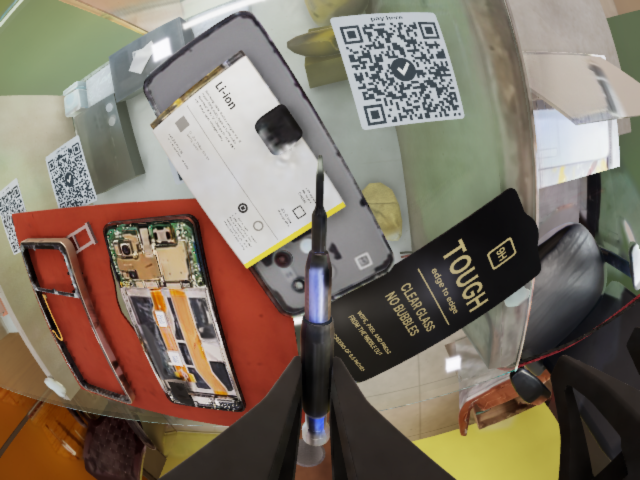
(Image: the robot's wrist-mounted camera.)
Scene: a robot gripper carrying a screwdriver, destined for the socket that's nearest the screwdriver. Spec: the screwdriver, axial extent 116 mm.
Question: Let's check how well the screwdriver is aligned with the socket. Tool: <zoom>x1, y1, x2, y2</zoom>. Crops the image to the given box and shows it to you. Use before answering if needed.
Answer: <zoom>240, 320, 400, 480</zoom>
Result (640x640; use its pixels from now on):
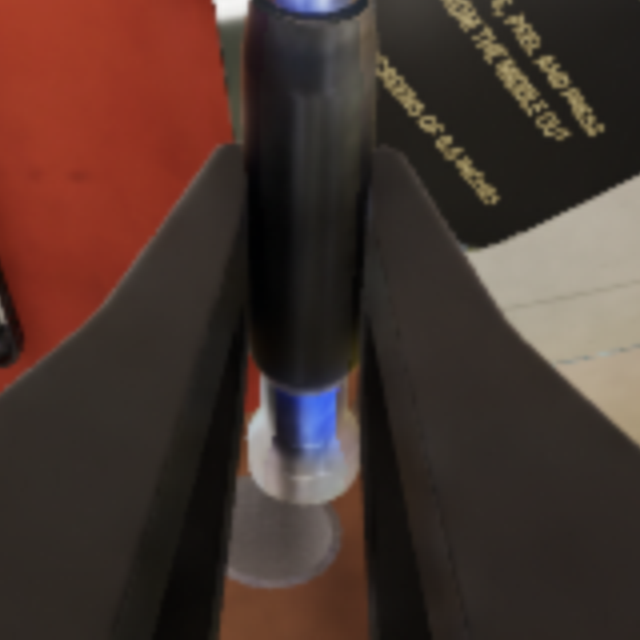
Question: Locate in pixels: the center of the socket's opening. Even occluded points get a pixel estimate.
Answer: (268,529)
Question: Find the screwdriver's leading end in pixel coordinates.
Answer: (303,464)
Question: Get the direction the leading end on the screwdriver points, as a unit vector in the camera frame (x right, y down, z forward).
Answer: [-0.01, 0.95, 0.32]
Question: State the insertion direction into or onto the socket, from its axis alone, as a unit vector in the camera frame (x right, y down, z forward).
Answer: [-0.07, 0.94, 0.34]
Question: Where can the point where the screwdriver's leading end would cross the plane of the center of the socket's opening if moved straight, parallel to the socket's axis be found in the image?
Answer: (291,565)
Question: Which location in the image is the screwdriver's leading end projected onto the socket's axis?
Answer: (277,424)
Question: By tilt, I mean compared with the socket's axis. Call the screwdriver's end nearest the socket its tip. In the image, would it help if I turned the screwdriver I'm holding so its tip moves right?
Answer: No
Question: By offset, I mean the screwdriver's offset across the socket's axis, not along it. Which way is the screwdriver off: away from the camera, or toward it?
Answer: toward
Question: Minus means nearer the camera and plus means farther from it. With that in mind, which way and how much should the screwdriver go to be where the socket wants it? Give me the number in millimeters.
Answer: +5 mm
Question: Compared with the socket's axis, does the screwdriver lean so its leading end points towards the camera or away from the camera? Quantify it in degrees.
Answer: towards, 1°
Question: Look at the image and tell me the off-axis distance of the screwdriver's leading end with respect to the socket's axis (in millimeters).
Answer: 6 mm
